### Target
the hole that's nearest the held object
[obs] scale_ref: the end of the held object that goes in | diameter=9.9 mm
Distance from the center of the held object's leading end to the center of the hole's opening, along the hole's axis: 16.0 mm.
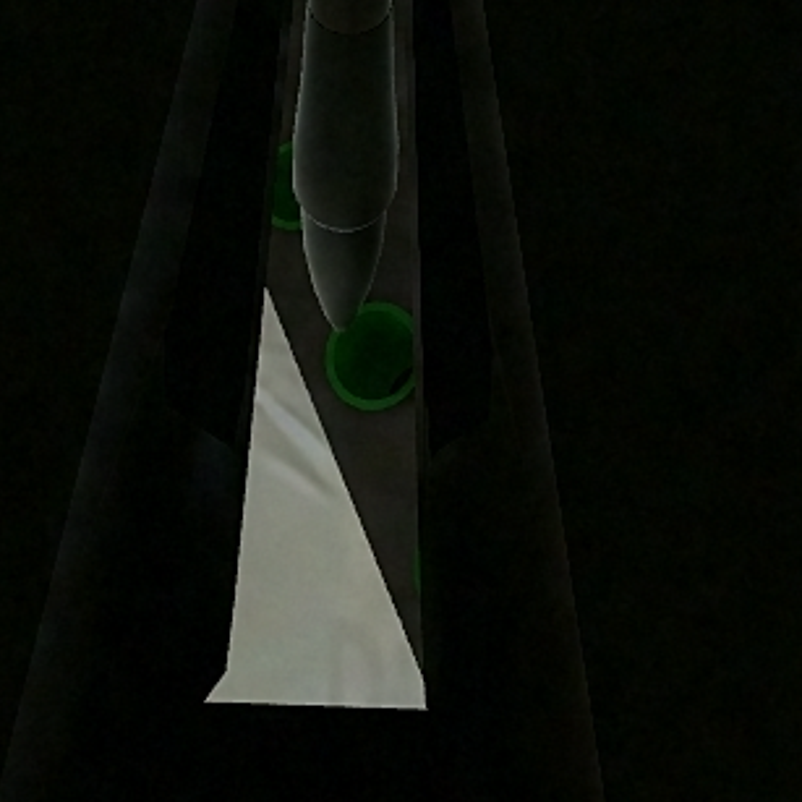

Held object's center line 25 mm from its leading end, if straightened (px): [282, 269]
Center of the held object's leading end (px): [340, 327]
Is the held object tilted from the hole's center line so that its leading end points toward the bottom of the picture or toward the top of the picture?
Down
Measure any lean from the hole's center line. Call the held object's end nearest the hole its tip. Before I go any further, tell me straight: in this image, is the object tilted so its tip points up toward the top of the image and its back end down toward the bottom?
No
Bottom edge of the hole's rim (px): [374, 400]
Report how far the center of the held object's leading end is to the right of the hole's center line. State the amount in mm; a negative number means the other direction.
-0.4
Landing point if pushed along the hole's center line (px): [371, 357]
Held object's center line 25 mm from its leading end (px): [343, 241]
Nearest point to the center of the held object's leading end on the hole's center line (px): [343, 324]
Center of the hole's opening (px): [374, 354]
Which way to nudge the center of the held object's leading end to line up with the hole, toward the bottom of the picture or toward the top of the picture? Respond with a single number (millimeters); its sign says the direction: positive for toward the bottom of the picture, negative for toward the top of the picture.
-0.4
